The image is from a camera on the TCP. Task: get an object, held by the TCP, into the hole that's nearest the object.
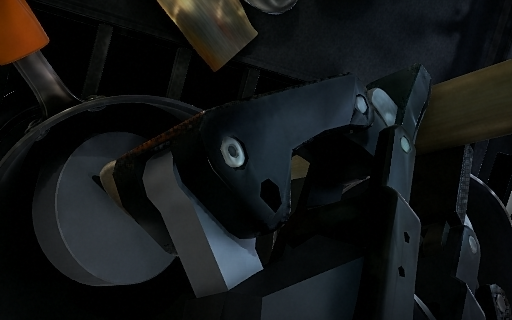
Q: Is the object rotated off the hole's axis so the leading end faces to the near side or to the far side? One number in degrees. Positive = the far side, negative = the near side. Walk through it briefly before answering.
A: Leading end at x=123, y=206
50 mm back along its center line: x=169, y=194
If it were straight, that would be at x=174, y=194
The difference has a component of 4.4 px to the near side
At about 1.48 px/mm, that's 4.4 / 1.48 = 3.0 mm
Its rear end leans asin(3.0 / 50) = 3° that way, so its leading end points to the far side
So: 3

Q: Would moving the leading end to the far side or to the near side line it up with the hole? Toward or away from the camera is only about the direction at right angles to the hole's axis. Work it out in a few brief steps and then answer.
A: Leading end at x=123, y=206, hole at x=129, y=205
Gap along the axis ≈ 0.6 mm
Pushed straight in, it lands at x=122, y=206
Its miss has a component of 6.6 px to the near side
Scale that way ≈ 1.42 px/mm
Offset = 6.6 / 1.42 = 4.6 mm
So: Far side

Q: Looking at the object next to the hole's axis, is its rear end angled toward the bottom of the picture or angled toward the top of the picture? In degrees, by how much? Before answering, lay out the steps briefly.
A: Leading end at x=123, y=206
50 mm back along its center line: x=169, y=194
If it were straight, that would be at x=174, y=194
The difference has a component of 1.2 px toward the top of the picture
At about 1.86 px/mm, that's 1.2 / 1.86 = 0.6 mm
Its rear end leans asin(0.6 / 50) = 1° that way, so its leading end points toward the bottom of the picture
So: Up, 1°
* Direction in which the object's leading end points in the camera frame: [-0.67, 0.20, 0.71]
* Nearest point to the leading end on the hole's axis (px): x=129, y=205
